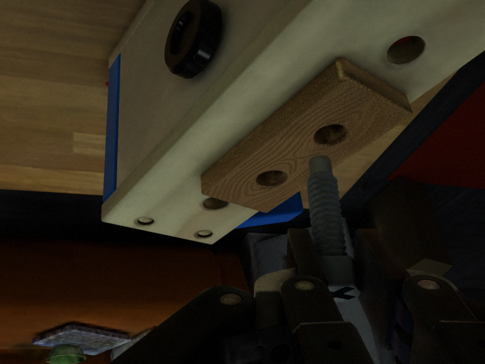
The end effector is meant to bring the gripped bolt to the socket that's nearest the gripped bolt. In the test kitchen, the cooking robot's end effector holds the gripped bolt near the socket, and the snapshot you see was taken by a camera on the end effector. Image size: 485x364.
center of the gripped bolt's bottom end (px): x=319, y=160
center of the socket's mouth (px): x=330, y=135
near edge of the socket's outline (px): x=328, y=125
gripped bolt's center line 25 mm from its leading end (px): x=326, y=219
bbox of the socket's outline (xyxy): [314, 124, 347, 145]

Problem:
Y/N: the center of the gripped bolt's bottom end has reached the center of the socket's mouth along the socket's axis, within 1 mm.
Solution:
no
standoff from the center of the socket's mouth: 13 mm
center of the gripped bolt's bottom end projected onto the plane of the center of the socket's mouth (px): x=313, y=133

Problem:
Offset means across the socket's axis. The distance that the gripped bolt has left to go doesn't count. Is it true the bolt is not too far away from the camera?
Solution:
Yes

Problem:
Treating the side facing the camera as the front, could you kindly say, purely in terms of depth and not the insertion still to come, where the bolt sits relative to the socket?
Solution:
In front of it

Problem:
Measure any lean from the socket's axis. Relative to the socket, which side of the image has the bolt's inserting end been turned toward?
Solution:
Right
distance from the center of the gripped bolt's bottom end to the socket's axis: 8 mm
